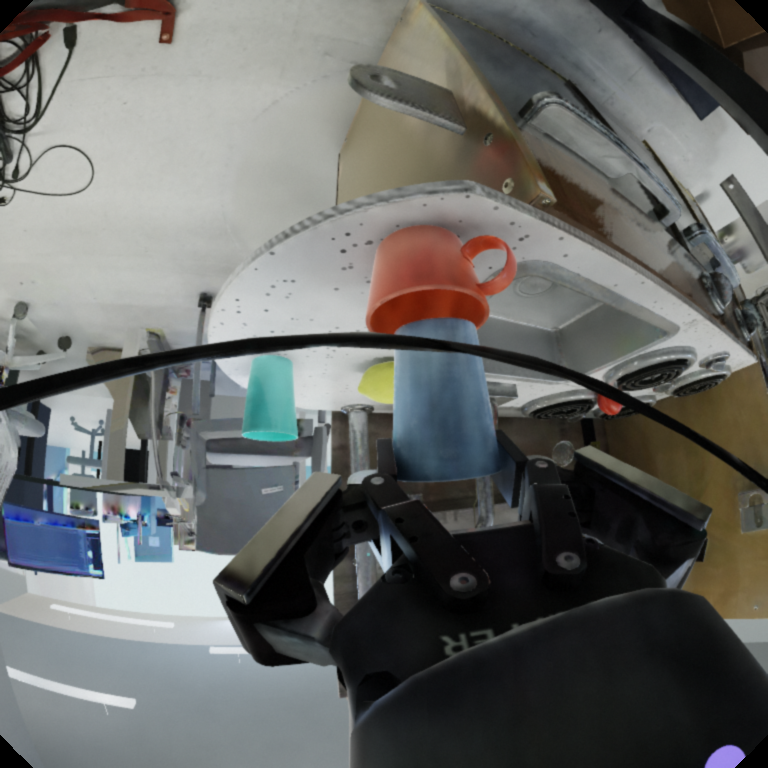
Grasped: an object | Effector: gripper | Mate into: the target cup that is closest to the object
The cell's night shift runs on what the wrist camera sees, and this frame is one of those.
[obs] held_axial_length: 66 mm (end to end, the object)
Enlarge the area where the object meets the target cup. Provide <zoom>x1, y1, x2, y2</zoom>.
<zoom>250, 220, 590, 560</zoom>
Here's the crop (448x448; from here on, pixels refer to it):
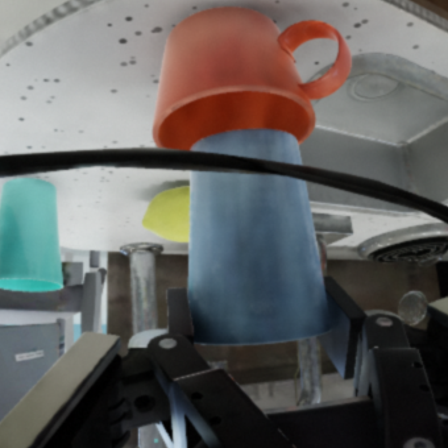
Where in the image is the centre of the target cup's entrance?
[234, 133]
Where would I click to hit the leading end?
[243, 144]
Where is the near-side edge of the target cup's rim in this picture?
[229, 92]
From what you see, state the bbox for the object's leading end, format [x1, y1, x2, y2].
[189, 127, 297, 159]
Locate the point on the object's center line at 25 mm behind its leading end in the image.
[250, 215]
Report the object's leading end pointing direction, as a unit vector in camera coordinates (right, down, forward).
[-0.06, -0.99, 0.14]
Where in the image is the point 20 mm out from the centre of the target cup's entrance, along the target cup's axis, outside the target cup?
[240, 185]
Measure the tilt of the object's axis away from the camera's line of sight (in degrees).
74
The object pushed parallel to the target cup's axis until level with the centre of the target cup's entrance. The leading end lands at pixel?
[242, 132]
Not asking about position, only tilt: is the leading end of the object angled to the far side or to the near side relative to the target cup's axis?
Near side
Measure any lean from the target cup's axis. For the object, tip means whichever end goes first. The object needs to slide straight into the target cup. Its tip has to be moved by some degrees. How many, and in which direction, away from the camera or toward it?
10 degrees, away from the camera.
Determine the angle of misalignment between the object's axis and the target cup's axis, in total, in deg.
10
